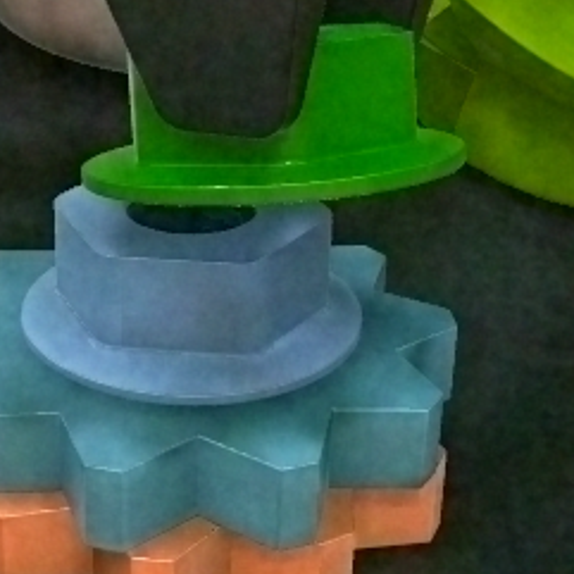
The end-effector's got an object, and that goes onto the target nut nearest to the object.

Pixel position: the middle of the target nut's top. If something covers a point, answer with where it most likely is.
x=191, y=205

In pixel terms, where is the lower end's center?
x=270, y=172

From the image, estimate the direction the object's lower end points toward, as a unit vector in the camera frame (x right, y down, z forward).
[0.08, 0.98, 0.18]

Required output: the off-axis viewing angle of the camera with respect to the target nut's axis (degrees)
66.3°

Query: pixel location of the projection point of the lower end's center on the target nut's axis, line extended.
x=192, y=146

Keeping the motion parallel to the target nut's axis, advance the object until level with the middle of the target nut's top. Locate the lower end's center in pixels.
x=268, y=233

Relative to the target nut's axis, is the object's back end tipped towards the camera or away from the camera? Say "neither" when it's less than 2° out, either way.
away

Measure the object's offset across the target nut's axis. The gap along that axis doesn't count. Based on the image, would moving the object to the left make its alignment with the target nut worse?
No

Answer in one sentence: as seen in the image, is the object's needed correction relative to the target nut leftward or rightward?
Its needed correction is leftward.

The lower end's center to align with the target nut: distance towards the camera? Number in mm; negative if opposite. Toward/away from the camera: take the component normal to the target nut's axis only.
-6.2

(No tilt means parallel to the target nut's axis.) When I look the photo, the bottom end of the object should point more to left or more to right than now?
left

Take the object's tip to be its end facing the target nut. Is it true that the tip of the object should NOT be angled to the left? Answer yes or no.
no

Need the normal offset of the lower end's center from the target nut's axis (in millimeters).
9.6 mm
